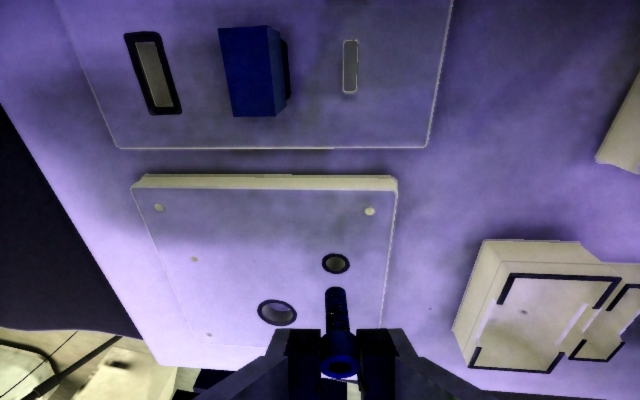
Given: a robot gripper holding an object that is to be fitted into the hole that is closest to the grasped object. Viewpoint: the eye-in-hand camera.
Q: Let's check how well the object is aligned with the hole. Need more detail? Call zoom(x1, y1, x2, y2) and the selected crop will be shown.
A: zoom(240, 220, 420, 400)
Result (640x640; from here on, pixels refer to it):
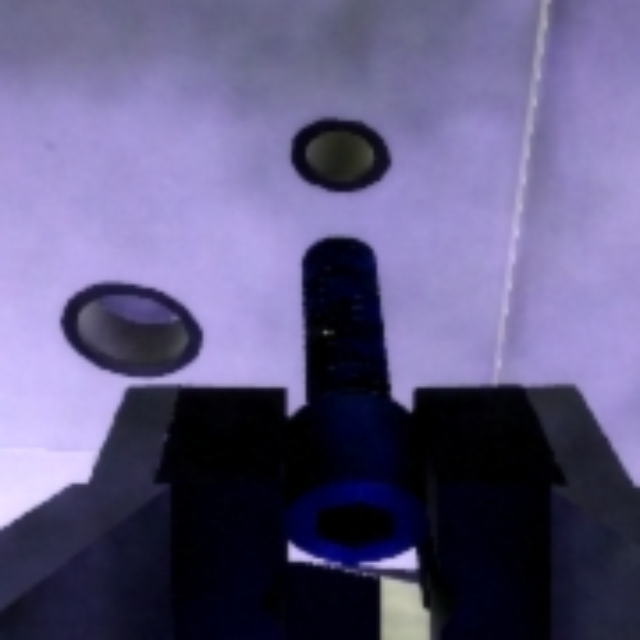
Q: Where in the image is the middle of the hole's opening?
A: [339, 156]
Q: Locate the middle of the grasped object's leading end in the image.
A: [338, 258]
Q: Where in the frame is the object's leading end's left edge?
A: [301, 258]
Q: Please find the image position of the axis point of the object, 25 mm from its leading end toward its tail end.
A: [352, 488]
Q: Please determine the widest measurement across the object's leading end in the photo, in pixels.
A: 74 px
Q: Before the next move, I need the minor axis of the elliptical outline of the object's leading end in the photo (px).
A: 51 px
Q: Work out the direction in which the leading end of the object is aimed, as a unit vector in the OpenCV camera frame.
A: [0.00, -0.49, 0.87]
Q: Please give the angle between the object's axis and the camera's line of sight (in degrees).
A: 49.2°
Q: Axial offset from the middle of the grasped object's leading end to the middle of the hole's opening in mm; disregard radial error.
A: 18.1 mm
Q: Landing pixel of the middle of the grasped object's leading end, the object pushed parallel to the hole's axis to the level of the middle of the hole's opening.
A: [343, 145]
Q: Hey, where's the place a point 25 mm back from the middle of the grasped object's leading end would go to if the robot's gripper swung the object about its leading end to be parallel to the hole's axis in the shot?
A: [329, 488]
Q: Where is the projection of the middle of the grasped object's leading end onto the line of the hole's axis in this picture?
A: [334, 270]
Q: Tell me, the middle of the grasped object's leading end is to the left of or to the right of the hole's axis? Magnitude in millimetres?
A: right, 0.4 mm
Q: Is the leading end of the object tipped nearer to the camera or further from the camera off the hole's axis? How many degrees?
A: further, 0.2°
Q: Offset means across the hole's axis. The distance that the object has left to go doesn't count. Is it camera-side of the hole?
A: Yes.
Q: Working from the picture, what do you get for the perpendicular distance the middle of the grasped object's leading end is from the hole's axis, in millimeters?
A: 2.0 mm
